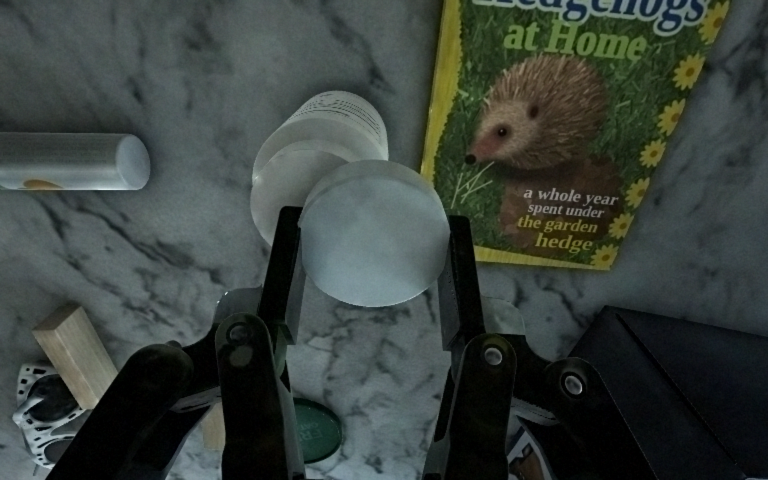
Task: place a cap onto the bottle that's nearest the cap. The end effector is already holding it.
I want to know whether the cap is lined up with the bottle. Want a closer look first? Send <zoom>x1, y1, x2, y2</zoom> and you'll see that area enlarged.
<zoom>120, 30, 570, 480</zoom>
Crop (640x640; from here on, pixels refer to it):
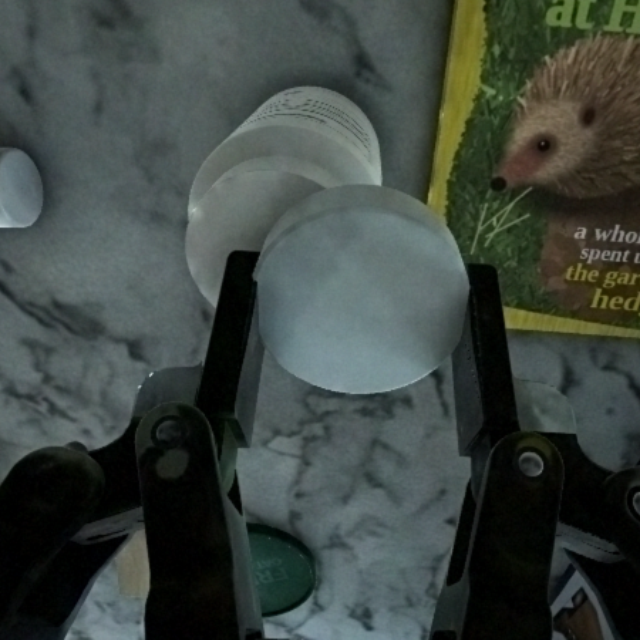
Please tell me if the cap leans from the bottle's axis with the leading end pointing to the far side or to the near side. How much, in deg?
3 deg to the near side
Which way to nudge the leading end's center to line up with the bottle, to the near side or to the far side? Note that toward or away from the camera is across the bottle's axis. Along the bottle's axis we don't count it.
Near side
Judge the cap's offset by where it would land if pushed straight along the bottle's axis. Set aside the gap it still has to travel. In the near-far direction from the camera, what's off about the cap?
It's too far from the camera.
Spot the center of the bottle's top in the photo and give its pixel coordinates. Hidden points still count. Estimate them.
(275, 258)
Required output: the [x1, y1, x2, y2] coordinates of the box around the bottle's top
[184, 169, 365, 333]
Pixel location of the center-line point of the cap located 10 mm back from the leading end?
(360, 304)
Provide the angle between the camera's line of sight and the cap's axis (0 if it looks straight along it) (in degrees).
30
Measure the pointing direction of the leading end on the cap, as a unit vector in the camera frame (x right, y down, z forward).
[-0.01, -0.52, 0.85]
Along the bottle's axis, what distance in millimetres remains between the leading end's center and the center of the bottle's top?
1.4 mm
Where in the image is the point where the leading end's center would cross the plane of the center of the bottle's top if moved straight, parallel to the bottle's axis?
(361, 278)
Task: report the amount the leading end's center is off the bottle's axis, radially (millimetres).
20.2
